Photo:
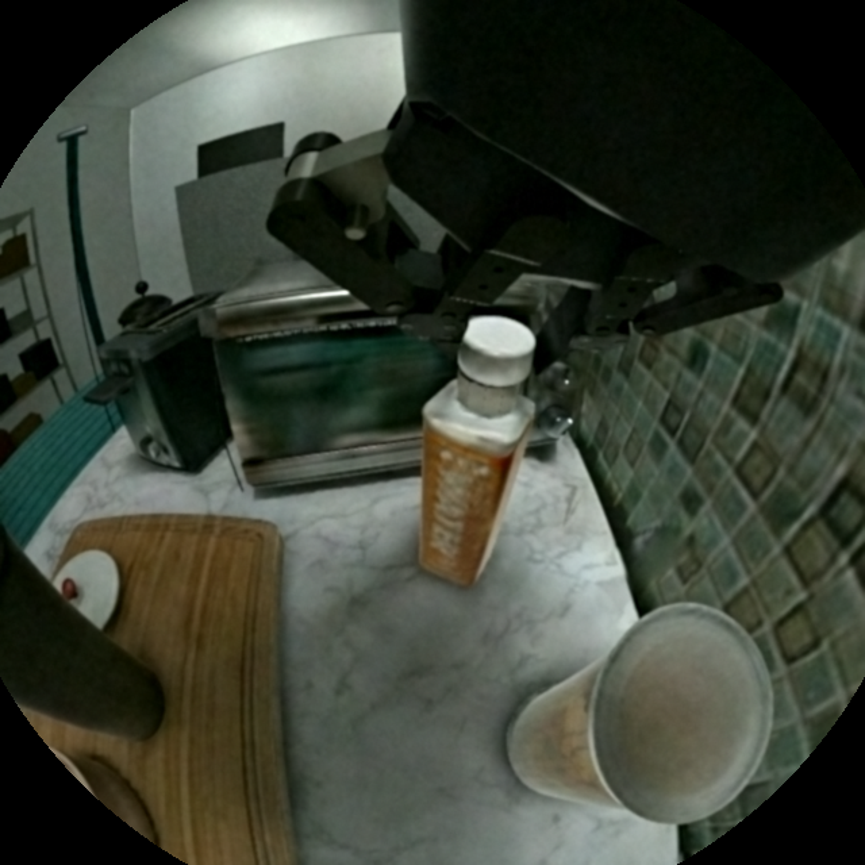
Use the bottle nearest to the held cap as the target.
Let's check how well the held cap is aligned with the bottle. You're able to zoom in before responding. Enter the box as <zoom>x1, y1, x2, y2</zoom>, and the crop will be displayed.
<zoom>440, 280, 580, 420</zoom>
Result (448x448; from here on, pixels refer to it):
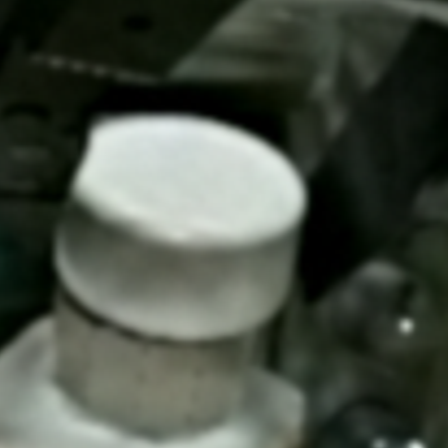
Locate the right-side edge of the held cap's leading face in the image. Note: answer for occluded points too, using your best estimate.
(288, 289)
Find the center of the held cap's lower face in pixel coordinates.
(172, 268)
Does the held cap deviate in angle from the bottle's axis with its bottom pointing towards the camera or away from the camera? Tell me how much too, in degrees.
11° away
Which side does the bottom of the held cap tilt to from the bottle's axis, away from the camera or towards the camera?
Away
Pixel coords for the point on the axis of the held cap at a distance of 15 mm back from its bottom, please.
(183, 199)
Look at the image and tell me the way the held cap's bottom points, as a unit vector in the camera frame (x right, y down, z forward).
[-0.02, 0.67, 0.74]
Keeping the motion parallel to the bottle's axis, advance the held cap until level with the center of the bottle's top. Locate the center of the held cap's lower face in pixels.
(168, 293)
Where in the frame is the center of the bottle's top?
(158, 296)
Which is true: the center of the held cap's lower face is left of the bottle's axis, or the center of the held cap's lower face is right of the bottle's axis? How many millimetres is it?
1.7 mm right
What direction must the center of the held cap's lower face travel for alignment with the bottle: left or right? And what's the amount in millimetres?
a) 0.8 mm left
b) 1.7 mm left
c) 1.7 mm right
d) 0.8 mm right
b
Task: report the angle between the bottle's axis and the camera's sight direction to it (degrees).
64
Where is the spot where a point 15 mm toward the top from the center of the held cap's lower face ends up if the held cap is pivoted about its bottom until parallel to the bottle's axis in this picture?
(183, 192)
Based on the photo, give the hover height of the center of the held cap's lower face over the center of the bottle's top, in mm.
5.1
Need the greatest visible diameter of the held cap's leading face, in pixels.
233
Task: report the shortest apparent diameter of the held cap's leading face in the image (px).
134
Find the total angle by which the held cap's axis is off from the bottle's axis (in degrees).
11
